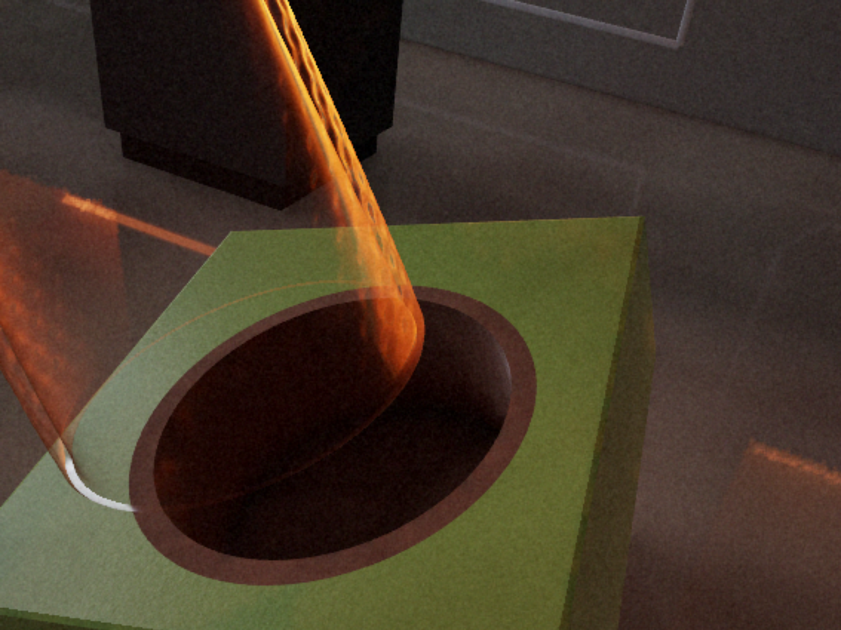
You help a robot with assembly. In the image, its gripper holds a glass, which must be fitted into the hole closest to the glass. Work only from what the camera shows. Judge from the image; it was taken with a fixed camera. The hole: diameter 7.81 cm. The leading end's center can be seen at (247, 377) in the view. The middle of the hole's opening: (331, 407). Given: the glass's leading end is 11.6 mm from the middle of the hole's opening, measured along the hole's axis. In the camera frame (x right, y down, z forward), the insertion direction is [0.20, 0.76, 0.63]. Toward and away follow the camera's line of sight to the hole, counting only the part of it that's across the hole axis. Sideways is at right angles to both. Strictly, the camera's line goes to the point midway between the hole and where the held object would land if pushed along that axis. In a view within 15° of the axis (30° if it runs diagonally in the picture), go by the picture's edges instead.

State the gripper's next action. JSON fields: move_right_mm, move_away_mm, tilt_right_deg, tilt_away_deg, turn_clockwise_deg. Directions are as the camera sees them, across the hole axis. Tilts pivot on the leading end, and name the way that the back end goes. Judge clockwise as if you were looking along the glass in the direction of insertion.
{"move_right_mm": 13.2, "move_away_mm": -6.6, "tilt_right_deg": 0, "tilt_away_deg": -6, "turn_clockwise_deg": 0}
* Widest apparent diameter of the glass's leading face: 391 px
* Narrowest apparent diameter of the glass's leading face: 186 px
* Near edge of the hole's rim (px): (394, 530)
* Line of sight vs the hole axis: 51.0°
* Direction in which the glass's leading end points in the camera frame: [0.24, 0.80, 0.55]
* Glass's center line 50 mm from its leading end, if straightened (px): (139, 160)
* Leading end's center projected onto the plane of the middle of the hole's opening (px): (266, 416)
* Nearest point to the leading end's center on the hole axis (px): (314, 367)
